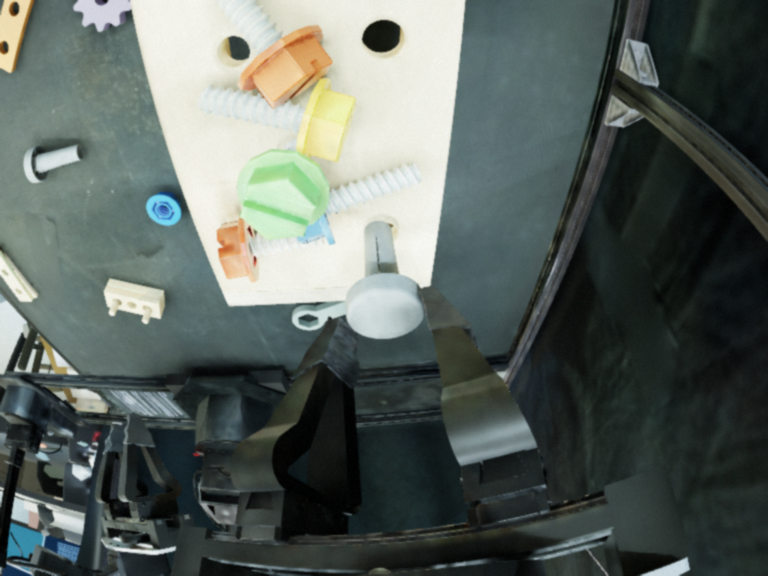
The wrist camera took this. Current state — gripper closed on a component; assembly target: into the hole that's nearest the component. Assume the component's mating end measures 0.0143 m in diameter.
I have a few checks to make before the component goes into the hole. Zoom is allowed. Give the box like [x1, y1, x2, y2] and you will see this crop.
[330, 180, 450, 300]
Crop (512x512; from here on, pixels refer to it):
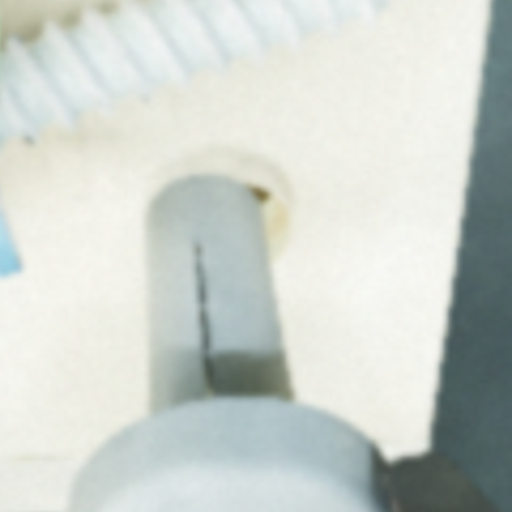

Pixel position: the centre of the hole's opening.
[227, 232]

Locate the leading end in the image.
[203, 218]

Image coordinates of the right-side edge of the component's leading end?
[262, 211]

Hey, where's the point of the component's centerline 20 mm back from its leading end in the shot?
[214, 334]

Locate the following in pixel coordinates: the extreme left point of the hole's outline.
[163, 240]

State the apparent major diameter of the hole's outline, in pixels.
128

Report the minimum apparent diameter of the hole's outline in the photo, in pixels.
95

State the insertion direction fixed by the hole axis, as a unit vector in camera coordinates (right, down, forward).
[-0.08, -0.75, 0.66]

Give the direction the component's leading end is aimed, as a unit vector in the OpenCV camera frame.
[-0.07, -0.74, 0.67]

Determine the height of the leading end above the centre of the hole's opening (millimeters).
1

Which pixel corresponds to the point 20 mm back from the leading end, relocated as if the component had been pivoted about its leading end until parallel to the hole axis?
[215, 336]

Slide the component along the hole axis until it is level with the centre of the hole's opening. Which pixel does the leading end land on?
[202, 214]

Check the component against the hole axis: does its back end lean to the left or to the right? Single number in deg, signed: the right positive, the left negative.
-0.4

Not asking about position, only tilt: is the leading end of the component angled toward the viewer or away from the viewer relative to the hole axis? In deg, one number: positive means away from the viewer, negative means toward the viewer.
0.8

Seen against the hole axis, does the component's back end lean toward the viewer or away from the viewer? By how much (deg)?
0.8 deg toward

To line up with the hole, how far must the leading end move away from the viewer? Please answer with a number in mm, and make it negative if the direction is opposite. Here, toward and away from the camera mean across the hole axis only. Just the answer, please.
3

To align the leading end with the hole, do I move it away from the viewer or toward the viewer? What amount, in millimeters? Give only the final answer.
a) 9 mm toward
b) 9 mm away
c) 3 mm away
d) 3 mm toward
c

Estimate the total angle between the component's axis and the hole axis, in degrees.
0.9
